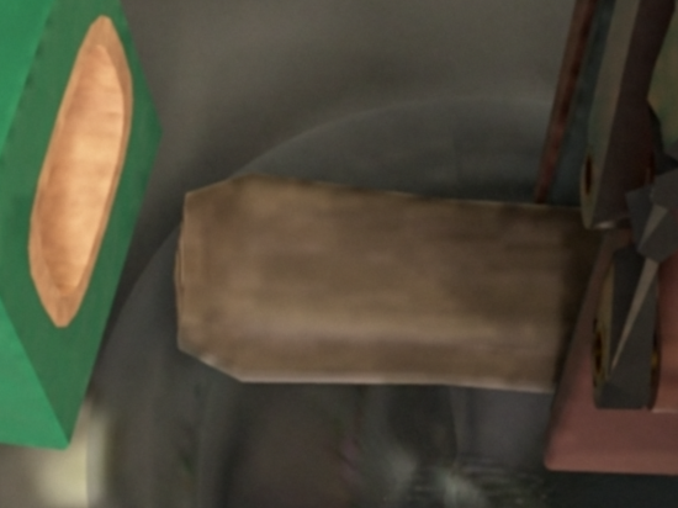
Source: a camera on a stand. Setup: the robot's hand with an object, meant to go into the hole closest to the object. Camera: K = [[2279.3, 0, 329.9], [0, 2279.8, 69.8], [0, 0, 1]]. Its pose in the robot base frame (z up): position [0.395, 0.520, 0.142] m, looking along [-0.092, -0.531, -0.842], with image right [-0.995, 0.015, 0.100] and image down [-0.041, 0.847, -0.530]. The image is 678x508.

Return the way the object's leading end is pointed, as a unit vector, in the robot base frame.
[1.00, -0.04, 0.02]
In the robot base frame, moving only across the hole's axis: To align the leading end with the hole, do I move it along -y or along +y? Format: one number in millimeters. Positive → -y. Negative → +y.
3
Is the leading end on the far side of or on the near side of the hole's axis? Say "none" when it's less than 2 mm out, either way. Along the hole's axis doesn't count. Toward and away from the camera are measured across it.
far side
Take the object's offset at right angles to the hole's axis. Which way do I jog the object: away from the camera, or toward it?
toward
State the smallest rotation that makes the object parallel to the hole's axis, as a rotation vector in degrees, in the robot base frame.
[1, 15, -10]
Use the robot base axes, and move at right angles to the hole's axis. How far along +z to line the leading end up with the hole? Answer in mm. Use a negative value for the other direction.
16
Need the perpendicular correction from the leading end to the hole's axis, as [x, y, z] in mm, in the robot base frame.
[3.5, -3.4, 16.2]
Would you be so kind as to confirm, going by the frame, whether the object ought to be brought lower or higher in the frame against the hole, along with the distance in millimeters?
Higher, 10 mm
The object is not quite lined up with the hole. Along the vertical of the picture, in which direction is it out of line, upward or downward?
Downward
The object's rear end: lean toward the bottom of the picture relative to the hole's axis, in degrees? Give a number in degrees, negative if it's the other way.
-1
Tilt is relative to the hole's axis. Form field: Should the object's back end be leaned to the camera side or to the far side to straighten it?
The back end should be leaned 18° to the camera side.
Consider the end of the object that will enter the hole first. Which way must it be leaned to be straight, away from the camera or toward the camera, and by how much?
Away from the camera, 18°
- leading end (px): x=173, y=269
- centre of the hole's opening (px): x=83, y=169
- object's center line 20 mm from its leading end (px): x=341, y=281
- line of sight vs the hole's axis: 71°
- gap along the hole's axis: 8 mm
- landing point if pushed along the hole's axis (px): x=110, y=262
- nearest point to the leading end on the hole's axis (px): x=149, y=176
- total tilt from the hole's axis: 18°
